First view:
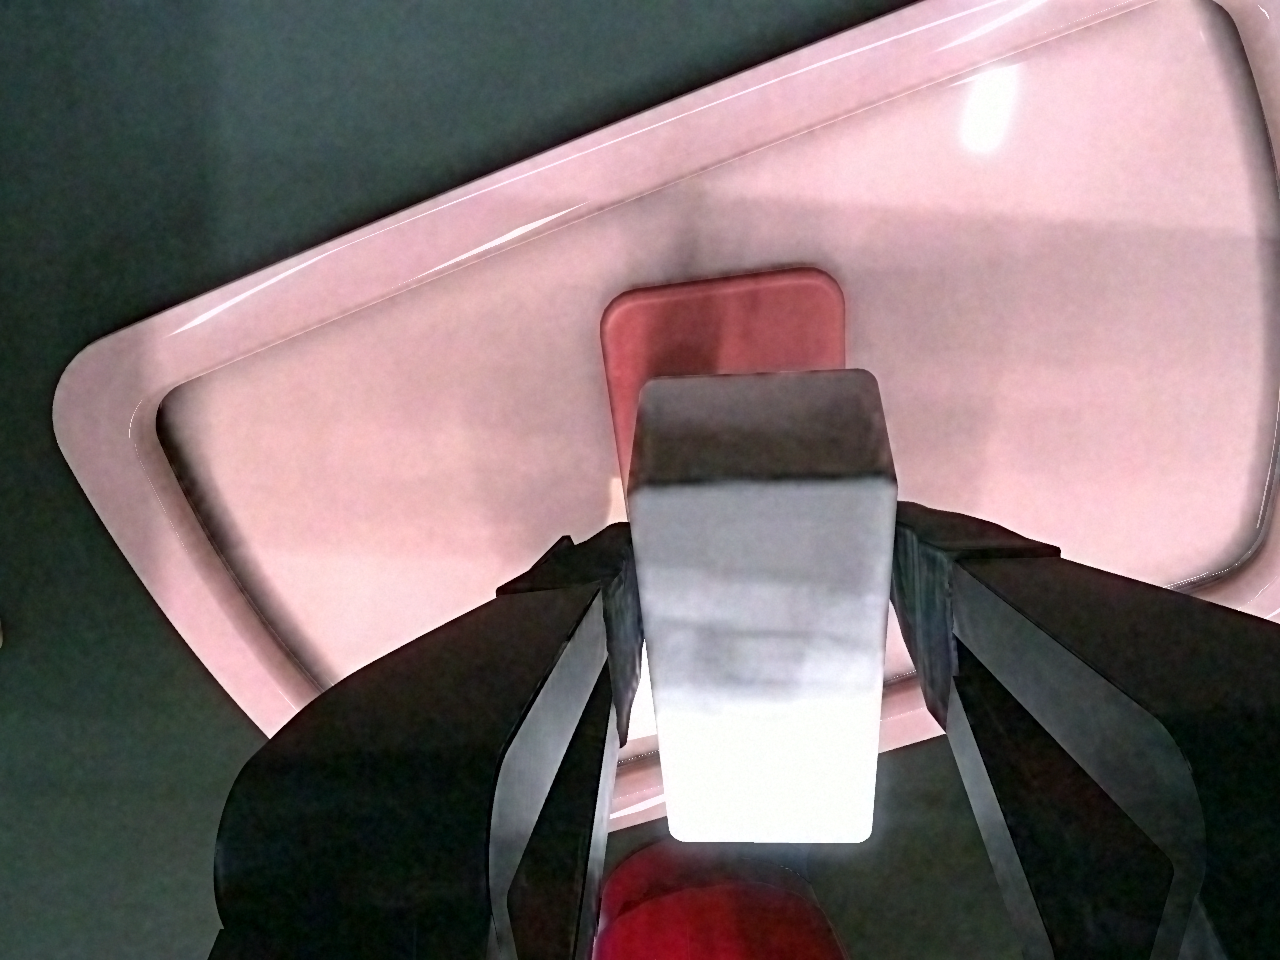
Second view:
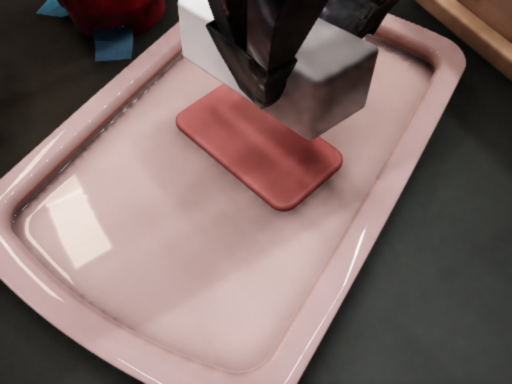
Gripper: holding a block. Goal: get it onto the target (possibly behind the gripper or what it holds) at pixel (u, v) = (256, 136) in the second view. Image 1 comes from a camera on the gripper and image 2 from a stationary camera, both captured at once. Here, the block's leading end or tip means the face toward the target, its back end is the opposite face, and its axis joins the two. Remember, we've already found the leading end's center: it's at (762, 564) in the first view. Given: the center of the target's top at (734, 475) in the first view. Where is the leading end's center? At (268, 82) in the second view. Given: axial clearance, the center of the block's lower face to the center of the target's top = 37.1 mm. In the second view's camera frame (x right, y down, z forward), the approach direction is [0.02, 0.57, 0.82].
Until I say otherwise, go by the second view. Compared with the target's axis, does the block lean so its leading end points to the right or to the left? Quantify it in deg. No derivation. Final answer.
3° left
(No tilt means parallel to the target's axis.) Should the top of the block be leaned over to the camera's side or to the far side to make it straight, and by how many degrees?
To the camera's side, 8 degrees.
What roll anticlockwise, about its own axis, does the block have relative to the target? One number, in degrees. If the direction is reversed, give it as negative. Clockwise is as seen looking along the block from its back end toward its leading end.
-1
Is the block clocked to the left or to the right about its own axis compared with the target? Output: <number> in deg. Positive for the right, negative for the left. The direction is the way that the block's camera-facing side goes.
-1
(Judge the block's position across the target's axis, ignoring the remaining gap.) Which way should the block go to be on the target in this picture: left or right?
left
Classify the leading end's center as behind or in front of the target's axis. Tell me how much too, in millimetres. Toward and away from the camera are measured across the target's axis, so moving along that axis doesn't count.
5.3 mm in front
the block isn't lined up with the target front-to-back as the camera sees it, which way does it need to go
back, away from the camera
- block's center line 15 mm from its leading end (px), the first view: (764, 636)
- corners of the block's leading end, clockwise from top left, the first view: (644, 372), (872, 362), (853, 714), (680, 715)
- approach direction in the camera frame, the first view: [-0.06, -0.55, 0.84]
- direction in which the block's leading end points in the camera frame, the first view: [0.07, -0.62, 0.78]
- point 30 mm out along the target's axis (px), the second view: (254, 87)
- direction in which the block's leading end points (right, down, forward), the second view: [-0.02, 0.68, 0.73]
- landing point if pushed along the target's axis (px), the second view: (268, 144)
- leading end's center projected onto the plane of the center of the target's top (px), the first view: (730, 440)
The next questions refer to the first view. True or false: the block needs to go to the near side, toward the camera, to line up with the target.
False
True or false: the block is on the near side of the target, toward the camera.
True
